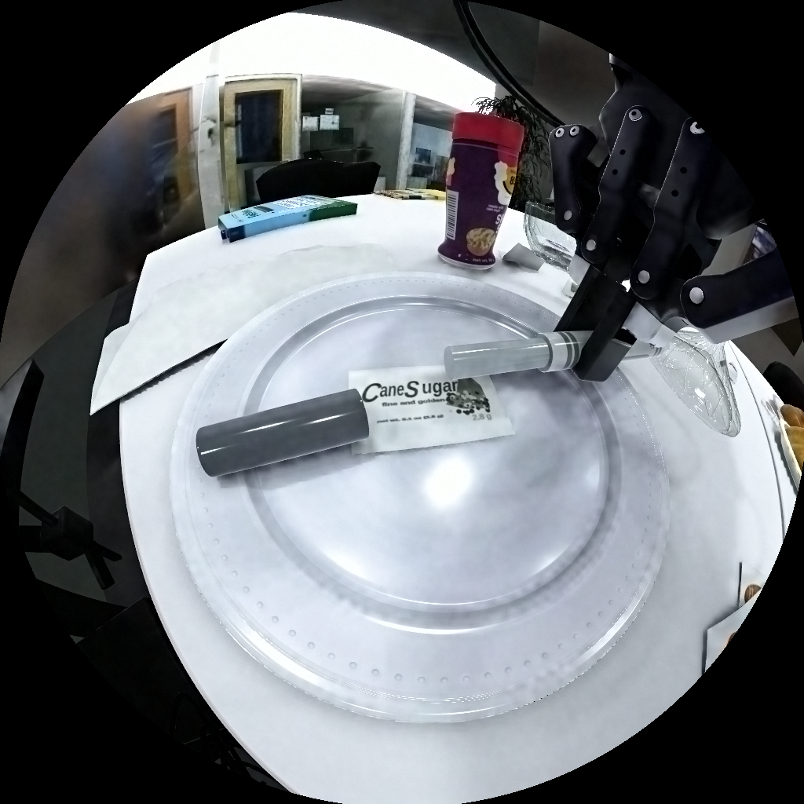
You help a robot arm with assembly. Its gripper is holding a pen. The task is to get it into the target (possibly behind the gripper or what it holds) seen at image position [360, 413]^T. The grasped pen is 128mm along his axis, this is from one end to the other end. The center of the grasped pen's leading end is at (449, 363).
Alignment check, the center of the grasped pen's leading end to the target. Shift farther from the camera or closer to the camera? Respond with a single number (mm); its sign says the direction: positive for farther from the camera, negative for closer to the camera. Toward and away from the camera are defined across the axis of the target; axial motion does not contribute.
+0.7
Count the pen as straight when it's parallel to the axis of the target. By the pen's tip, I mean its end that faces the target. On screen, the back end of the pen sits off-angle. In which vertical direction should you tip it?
Up
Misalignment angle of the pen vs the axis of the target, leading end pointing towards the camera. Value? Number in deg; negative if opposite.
-14
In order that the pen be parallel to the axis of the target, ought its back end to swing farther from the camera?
yes
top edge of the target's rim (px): (355, 389)
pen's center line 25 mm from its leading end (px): (516, 355)
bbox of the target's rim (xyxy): [353, 389, 368, 437]
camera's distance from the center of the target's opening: 7.9 cm
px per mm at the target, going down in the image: 3.6
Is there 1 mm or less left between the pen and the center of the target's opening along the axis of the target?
no
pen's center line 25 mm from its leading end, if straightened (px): (505, 352)
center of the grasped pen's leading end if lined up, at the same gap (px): (453, 389)
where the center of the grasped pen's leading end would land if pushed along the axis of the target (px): (354, 383)
